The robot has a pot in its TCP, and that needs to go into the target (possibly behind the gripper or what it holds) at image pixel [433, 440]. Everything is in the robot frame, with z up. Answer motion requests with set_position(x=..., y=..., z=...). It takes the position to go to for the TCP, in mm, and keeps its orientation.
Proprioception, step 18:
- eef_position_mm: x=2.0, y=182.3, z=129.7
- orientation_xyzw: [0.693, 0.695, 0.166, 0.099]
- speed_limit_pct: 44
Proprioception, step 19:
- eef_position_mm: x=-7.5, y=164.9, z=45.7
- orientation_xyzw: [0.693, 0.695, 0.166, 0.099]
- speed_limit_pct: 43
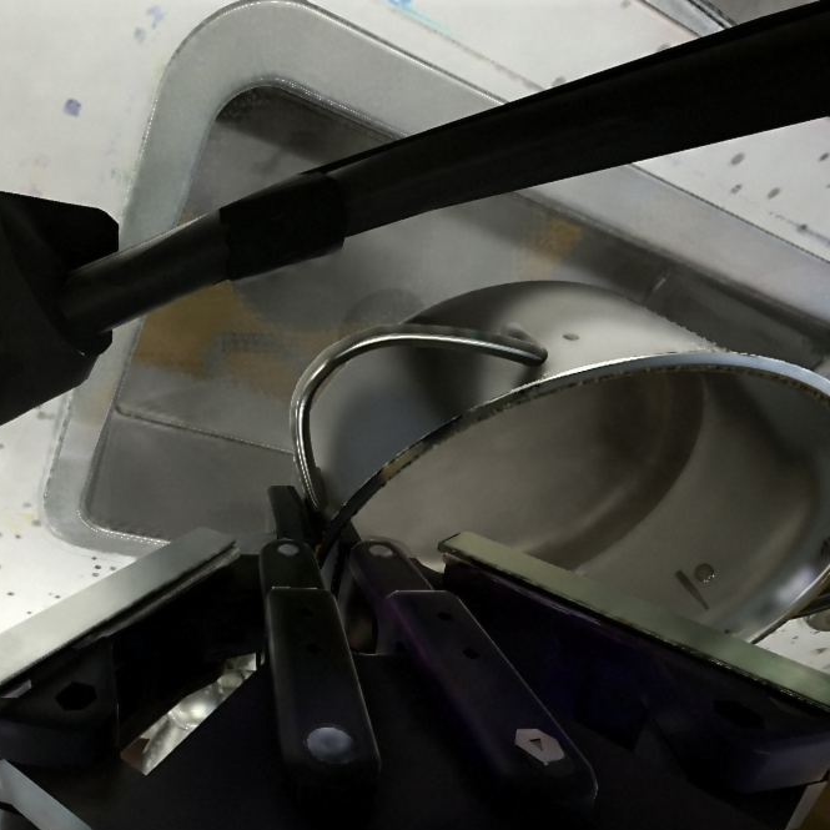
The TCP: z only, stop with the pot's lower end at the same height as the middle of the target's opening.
set_position(x=-7.5, y=164.9, z=28.6)
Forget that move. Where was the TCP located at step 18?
x=2.0, y=182.3, z=129.7
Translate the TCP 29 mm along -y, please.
set_position(x=-7.5, y=135.9, z=45.7)
